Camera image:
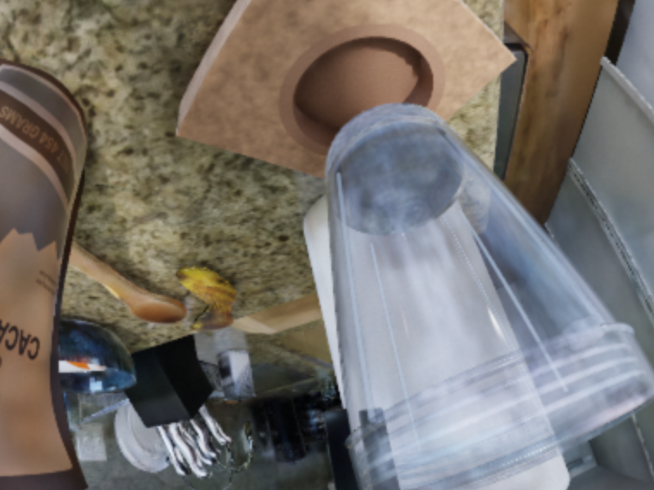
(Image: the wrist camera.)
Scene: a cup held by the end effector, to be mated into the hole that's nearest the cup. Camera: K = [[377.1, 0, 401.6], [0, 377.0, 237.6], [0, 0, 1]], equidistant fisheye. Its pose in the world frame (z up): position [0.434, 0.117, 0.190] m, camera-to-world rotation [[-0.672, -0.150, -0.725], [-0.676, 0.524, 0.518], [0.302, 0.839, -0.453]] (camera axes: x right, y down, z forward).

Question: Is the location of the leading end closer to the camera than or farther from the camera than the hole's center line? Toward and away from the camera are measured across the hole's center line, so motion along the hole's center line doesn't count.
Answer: farther

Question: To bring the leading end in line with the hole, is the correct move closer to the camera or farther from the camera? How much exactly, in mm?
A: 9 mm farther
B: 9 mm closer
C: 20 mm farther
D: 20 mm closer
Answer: D

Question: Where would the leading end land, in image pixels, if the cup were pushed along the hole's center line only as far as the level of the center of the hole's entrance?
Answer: [375, 122]

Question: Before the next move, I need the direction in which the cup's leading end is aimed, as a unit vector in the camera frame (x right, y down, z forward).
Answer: [-0.27, -0.71, 0.65]

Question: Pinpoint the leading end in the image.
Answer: [390, 159]

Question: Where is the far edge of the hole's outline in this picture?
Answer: [382, 142]

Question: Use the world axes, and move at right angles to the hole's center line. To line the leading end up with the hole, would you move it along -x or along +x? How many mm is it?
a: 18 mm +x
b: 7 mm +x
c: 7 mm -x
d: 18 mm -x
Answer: a

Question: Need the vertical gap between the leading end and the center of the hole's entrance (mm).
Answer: 31

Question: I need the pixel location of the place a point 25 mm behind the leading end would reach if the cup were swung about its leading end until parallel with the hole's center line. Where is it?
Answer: [404, 195]

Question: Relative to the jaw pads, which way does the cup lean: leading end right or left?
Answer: left

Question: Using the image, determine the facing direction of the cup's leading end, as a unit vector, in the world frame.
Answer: [-0.19, 0.15, -0.97]

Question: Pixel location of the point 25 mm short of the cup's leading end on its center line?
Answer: [402, 187]

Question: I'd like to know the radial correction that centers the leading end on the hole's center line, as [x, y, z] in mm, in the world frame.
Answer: [17.5, -10.4, 0.0]

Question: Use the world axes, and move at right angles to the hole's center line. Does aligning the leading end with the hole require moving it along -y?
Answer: yes

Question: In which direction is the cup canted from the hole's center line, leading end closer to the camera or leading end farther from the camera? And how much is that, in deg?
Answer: 14 degrees farther

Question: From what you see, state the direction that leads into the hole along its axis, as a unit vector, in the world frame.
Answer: [0.00, 0.00, -1.00]

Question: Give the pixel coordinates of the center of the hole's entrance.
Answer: [365, 99]
